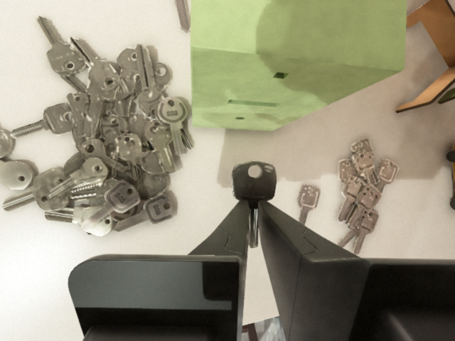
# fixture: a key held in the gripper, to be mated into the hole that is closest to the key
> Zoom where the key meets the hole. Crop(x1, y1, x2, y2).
crop(130, 80, 370, 320)
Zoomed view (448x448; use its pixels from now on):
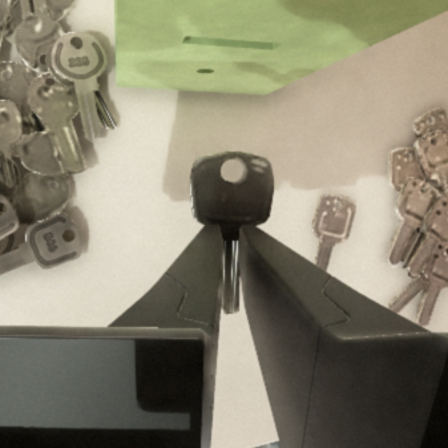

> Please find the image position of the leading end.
[232, 150]

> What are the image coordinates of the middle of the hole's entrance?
[231, 43]

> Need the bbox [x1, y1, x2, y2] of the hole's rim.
[181, 36, 282, 50]

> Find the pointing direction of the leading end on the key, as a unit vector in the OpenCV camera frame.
[0.01, -0.99, -0.11]

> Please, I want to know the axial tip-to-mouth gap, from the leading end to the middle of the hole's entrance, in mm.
30

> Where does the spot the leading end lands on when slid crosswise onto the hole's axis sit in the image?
[229, 151]

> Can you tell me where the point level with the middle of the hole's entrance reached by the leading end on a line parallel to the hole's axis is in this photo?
[235, 39]

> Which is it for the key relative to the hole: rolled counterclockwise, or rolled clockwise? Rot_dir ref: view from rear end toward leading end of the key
counterclockwise

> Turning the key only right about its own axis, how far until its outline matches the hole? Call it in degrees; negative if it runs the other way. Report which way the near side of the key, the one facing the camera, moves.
9

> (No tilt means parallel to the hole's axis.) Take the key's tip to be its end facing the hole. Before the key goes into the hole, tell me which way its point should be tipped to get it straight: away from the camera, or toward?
Away
